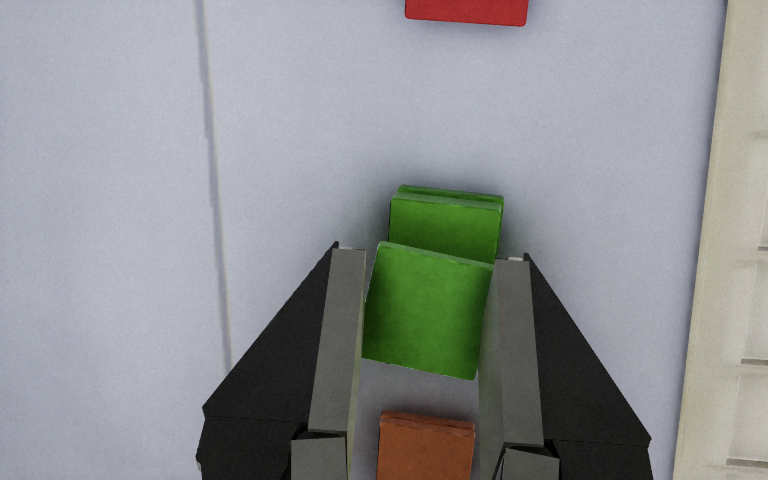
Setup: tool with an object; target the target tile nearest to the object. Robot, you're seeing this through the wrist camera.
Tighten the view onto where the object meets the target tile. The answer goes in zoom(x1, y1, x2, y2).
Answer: zoom(350, 170, 610, 430)
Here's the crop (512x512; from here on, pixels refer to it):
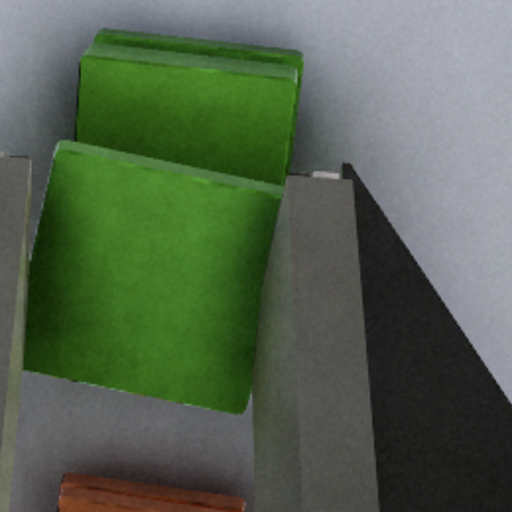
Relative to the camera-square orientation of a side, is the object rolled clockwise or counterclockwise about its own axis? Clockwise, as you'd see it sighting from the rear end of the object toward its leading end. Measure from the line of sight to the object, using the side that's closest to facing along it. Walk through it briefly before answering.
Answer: Across its leading end, its midline runs from (31, 248) to (273, 299)
Square to the camera, that would run from (29, 276) to (277, 272)
So it's rolled about 15° clockwise
Answer: Clockwise
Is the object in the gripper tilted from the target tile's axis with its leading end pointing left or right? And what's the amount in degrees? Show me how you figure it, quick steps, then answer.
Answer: Leading end at (153, 274)
10 mm back along its center line: (154, 322)
If it were straight, that would be at (140, 320)
The difference has a component of 13.6 px right
At about 10.29 px/mm, that's 13.6 / 10.29 = 1.3 mm
Its rear end leans asin(1.3 / 10) = 7° that way, so its leading end points left
Answer: Left, 7°
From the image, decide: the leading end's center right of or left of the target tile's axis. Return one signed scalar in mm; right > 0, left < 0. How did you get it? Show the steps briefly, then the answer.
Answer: Leading end at (153, 274), target tile at (177, 167)
Gap along the axis ≈ 28.2 mm
Pushed straight on, it lands at (181, 169)
Its miss has a component of 4.5 px right
Scale that way ≈ 8.31 px/mm
Offset = 4.5 / 8.31 = 0.5 mm
Answer: 0.5
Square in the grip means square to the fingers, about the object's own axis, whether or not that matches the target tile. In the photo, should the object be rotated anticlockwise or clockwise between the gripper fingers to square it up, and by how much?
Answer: It should be rotated 9° anticlockwise between the fingers.
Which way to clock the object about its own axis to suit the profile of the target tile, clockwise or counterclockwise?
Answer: Counterclockwise
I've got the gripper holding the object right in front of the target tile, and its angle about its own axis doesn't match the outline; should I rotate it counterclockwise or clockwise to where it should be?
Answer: Rotate it 9° counterclockwise.
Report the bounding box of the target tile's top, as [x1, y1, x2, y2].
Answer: [65, 53, 298, 277]
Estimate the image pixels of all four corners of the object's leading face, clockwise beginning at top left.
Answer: (57, 136), (307, 190), (242, 402), (7, 353)
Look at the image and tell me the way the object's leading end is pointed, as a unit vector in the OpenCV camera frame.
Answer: [0.04, -0.38, 0.92]
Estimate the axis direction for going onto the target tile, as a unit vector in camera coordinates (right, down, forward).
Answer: [0.17, -0.36, 0.92]
